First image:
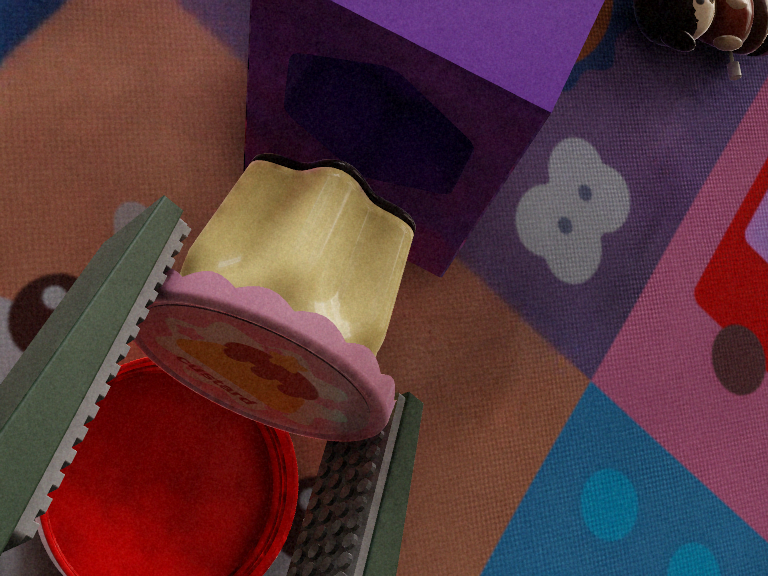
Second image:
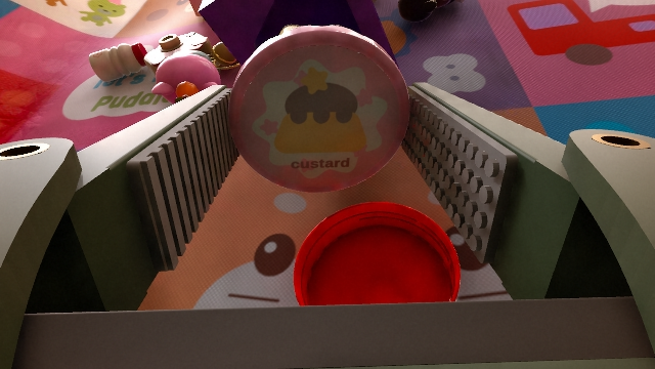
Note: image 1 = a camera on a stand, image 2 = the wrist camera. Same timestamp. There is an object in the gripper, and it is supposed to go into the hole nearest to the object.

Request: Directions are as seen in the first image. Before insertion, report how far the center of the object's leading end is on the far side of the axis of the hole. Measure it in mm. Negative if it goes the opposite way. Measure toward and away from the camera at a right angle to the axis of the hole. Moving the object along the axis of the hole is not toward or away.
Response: -1

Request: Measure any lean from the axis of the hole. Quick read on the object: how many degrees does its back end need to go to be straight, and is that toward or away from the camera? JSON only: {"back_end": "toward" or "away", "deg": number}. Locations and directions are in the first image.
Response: {"back_end": "away", "deg": 6.9}

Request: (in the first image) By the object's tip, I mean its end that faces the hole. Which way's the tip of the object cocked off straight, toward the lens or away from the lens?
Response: Away
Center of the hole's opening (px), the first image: [374, 127]
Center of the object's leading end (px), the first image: [330, 208]
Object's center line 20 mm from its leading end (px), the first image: [296, 282]
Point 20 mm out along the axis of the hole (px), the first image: [335, 197]
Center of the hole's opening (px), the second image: [310, 46]
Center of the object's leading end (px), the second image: [313, 72]
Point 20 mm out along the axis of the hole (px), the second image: [312, 69]
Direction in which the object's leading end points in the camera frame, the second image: [-0.09, -0.65, 0.76]
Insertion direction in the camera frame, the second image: [-0.08, -0.74, 0.66]
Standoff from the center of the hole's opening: 23 mm
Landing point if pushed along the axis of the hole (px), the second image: [310, 45]
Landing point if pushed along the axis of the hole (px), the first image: [376, 127]

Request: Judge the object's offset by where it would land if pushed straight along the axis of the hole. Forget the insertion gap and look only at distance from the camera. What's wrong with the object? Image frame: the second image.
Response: Too close to the camera.

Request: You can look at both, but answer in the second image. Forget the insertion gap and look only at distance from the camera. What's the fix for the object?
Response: Move it away from the camera.

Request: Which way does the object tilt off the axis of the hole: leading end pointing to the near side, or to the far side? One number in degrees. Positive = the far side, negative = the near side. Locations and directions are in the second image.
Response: +7.6

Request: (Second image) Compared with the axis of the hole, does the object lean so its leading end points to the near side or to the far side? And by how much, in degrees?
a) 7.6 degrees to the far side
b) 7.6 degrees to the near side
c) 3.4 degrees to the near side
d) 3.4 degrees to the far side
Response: a
